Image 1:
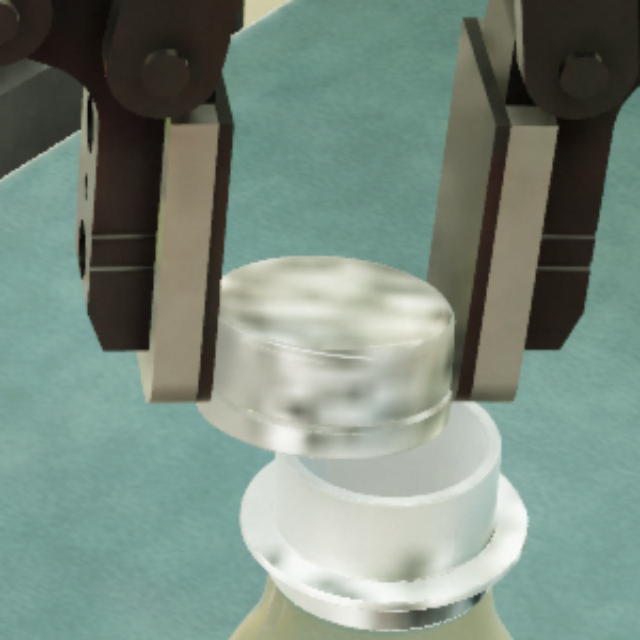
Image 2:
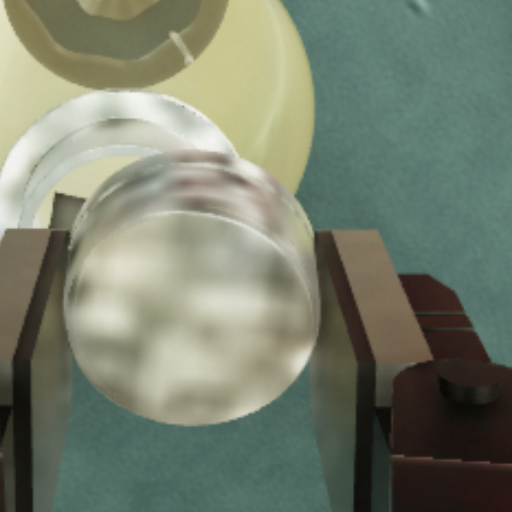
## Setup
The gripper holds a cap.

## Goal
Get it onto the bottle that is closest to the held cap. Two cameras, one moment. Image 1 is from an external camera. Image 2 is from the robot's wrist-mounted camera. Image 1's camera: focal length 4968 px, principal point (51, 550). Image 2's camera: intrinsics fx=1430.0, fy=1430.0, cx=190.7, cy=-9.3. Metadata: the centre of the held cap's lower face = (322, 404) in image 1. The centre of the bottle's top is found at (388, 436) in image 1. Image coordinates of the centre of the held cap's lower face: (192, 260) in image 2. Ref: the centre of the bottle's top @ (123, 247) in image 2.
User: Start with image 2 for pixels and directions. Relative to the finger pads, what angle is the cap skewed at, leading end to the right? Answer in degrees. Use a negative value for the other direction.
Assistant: 0
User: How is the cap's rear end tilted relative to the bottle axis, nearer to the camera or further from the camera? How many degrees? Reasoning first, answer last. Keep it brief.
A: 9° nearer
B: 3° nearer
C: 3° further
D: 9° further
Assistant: Leading end at (192, 260)
10 mm back along its center line: (191, 309)
If it were straight, that would be at (198, 294)
The difference has a component of 14.3 px further from the camera
At about 8.95 px/mm, that's 14.3 / 8.95 = 1.6 mm
Its rear end leans asin(1.6 / 10) = 9° that way, so its leading end points nearer to the camera
Answer: D
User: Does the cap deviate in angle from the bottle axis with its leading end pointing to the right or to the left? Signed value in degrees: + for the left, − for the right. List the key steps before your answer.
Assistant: Leading end at (192, 260)
10 mm back along its center line: (191, 309)
If it were straight, that would be at (198, 294)
The difference has a component of 8.2 px to the left
At about 9.47 px/mm, that's 8.2 / 9.47 = 0.9 mm
Its rear end leans asin(0.9 / 10) = 5° that way, so its leading end points to the right
Answer: -5
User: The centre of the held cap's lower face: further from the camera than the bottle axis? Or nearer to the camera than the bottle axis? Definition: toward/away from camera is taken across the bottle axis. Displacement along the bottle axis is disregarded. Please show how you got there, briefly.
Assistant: Image 2: leading end at (192, 260), bottle at (123, 247)
Image 1: leading end at (322, 404), bottle at (388, 436)
Let g be the gap along the axis, d the offset away from image 2's camera, and s the offset to the right in image 2
s ≈ 7.5 mm
In image 2 it looks 2.0 mm out along the axis: 0.34 g + 0.94 d - 0.06 s = 2.0
In image 1 it looks 3.1 mm out along the axis: 0.82 g + 0.55 d - 0.17 s = 3.1
Solving: g = 4.7 mm, d = 0.9 mm
Answer: Further
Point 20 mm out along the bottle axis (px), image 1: (396, 285)
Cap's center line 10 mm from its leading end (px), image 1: (329, 321)
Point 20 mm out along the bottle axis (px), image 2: (127, 316)
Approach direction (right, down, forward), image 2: [-0.07, -0.17, 0.98]
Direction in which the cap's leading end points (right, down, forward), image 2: [0.00, -0.34, 0.94]
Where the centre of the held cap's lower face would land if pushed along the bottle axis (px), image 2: (189, 246)
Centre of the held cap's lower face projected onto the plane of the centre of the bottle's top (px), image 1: (320, 440)
